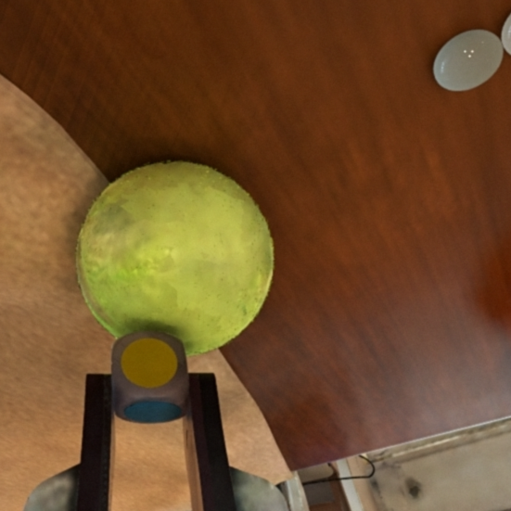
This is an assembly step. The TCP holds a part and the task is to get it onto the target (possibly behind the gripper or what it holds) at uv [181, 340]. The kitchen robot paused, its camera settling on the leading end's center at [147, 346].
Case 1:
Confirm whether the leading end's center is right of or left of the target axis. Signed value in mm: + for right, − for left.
-9.8
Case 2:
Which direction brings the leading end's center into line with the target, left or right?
Right
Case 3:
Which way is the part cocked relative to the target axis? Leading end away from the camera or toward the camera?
Toward
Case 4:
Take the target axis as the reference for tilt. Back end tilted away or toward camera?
away
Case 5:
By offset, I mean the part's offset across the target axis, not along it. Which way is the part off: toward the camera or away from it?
Toward the camera, 2.0 mm.
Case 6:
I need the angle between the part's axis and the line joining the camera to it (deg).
61 deg
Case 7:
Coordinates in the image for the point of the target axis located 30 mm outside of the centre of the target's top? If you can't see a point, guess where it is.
[191, 440]
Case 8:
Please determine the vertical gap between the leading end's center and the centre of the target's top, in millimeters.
2.7 mm
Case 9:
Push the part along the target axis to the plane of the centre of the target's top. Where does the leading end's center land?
[147, 338]
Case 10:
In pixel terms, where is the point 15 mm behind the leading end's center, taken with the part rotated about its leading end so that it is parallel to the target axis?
[149, 394]
